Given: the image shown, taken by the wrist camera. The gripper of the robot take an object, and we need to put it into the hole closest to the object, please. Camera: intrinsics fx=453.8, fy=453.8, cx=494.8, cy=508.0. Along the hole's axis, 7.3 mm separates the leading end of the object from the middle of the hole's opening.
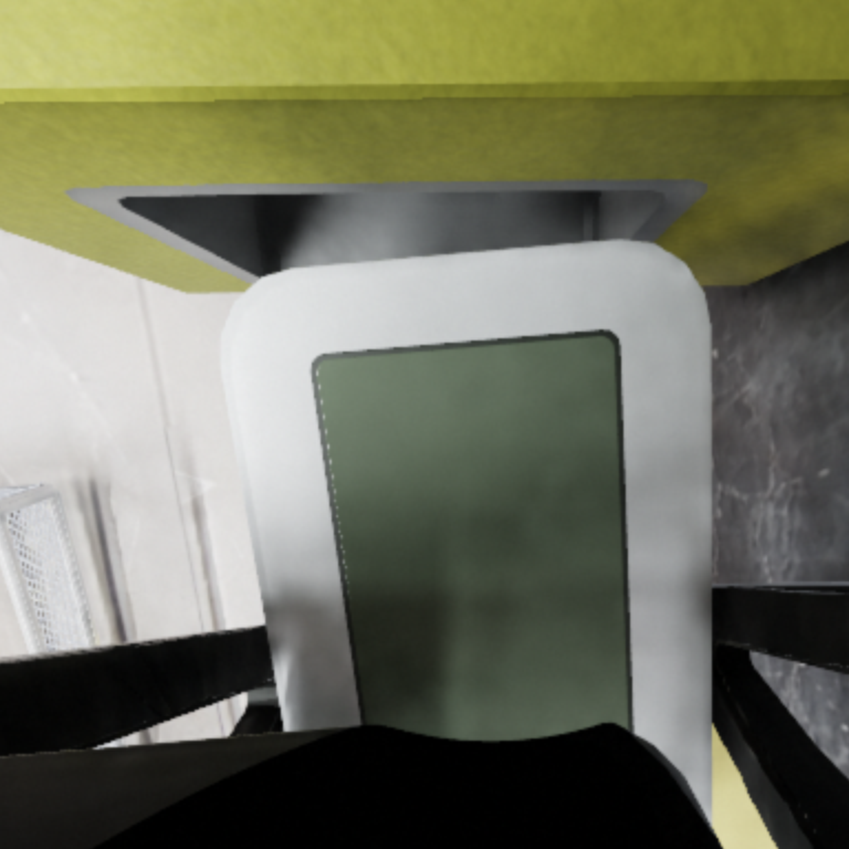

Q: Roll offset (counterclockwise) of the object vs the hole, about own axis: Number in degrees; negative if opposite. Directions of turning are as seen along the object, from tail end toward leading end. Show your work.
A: Across its leading end, its midline runs from (309, 307) to (622, 280)
Matched to the hole, that would run from (308, 306) to (621, 280)
So it's rolled about 0°
=> 0
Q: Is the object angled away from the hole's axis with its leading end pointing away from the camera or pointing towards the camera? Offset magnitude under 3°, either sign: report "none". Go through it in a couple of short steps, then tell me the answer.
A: If it were straight, the object would be seen about 78° from end-on
It's seen about 74° from end-on
Its tail end leans 78 - 74 = 4° towards the camera, so its leading end points away from the camera
=> Away
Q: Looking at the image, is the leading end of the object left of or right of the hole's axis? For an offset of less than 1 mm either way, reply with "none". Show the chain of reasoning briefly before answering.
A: Leading end at (465, 293), hole at (417, 249)
Gap along the axis ≈ 7.3 mm
Pushed straight in, it lands at (463, 251)
Its miss has a component of 46.4 px right
Scale that way ≈ 5.45 px/mm
Offset = 46.4 / 5.45 = 8.5 mm
=> Right
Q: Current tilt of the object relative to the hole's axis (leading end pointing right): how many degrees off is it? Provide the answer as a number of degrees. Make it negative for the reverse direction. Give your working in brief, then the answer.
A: Leading end at (465, 293)
50 mm back along its center line: (487, 548)
If it were straight, that would be at (472, 544)
The difference has a component of 13.5 px right
At about 4.7 px/mm, that's 13.5 / 4.7 = 2.9 mm
Its tail end leans asin(2.9 / 50) = 3° that way, so its leading end points left
=> -3
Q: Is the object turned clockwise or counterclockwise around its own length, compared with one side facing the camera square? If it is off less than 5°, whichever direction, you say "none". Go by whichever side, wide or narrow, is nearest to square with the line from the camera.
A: none
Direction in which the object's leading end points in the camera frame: [-0.08, -0.98, -0.17]
